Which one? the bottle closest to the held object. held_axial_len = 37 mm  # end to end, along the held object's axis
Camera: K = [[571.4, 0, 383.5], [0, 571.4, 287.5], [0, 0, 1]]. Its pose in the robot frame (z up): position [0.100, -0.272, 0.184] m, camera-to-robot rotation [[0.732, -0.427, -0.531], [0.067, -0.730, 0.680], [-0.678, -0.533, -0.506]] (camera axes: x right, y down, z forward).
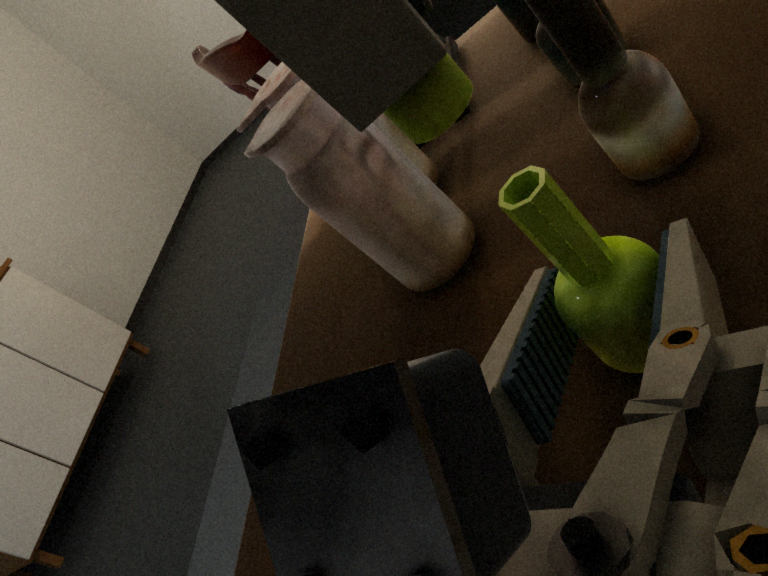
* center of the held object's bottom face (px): (442, 113)
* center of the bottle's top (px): (520, 187)
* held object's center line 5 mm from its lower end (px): (426, 96)
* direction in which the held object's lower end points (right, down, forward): [0.69, 0.54, 0.49]
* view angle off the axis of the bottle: 57°
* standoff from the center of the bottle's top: 26.5 mm
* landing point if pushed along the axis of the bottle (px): (514, 193)

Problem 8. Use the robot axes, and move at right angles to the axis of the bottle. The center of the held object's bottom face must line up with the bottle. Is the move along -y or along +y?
+y

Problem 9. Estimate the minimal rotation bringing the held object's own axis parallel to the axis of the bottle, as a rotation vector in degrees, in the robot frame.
[1, 1, 0]

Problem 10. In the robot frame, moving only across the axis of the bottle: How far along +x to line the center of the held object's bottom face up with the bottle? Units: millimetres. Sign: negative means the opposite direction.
1.7

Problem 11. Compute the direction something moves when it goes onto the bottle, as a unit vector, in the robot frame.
[0.00, 0.00, -1.00]
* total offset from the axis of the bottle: 1.8 mm
